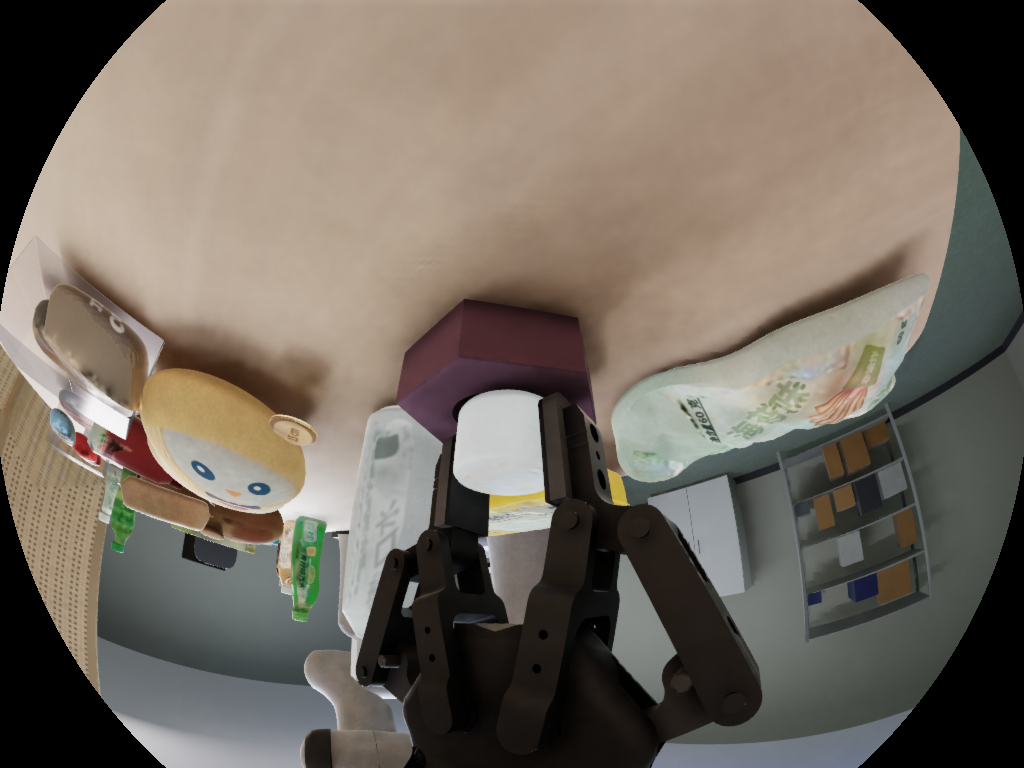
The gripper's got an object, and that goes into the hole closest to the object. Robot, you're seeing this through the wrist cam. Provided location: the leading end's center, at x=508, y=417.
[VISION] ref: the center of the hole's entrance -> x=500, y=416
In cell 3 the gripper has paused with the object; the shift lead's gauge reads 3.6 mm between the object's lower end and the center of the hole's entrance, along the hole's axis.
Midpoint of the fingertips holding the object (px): x=511, y=439
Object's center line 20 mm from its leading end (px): x=508, y=466
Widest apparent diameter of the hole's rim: 97 px
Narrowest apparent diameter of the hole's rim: 44 px
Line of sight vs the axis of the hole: 63°
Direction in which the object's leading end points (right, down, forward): [0.01, -0.80, 0.60]
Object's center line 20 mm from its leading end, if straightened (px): x=508, y=468
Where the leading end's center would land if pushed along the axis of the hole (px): x=508, y=409
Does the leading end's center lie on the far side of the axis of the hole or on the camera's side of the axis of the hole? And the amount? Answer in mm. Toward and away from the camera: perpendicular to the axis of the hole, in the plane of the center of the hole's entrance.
Camera's side, 6.2 mm
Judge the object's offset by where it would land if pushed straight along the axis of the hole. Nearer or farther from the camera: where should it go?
farther
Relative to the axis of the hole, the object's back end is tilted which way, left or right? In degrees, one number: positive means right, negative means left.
-1
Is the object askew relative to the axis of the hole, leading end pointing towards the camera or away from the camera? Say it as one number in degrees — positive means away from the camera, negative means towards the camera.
5
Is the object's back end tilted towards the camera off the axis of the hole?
Yes
